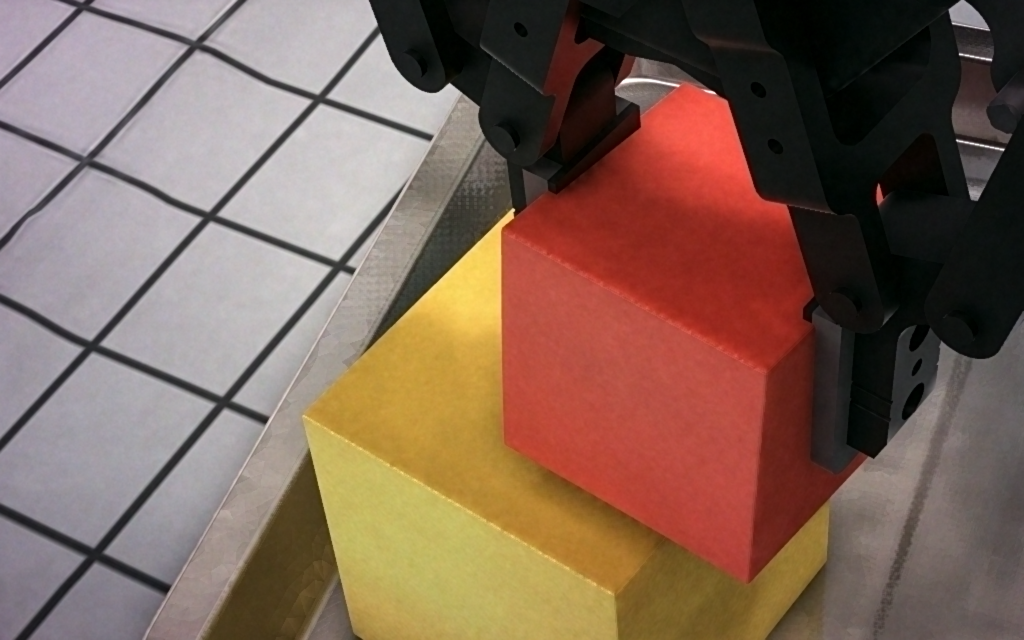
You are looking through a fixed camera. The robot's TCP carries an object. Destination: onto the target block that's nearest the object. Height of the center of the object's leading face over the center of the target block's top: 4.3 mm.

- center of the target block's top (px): [571, 373]
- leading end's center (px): [706, 428]
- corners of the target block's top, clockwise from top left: [298, 414], [533, 184], [842, 332], [615, 598]
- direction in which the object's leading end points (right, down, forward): [0.01, 0.73, 0.68]
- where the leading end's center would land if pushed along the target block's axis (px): [707, 444]
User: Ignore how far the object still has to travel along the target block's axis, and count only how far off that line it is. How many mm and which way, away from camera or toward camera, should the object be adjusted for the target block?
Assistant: 17.7 mm away from the camera.
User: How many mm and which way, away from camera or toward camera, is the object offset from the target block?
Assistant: 17.7 mm toward the camera.
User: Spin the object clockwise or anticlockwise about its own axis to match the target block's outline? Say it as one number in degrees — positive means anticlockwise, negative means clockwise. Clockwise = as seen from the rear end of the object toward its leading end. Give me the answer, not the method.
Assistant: 1
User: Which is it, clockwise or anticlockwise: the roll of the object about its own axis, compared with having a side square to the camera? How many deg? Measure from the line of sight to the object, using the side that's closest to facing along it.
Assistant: clockwise, 32°
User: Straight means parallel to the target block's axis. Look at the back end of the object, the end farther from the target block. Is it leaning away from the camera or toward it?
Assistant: Away
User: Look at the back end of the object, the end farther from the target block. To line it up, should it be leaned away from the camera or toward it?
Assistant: Toward it
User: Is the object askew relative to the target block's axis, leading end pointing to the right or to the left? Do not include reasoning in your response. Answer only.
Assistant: left
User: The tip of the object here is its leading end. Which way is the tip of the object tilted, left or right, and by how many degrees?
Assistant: Left, 4 degrees
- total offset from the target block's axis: 29.0 mm
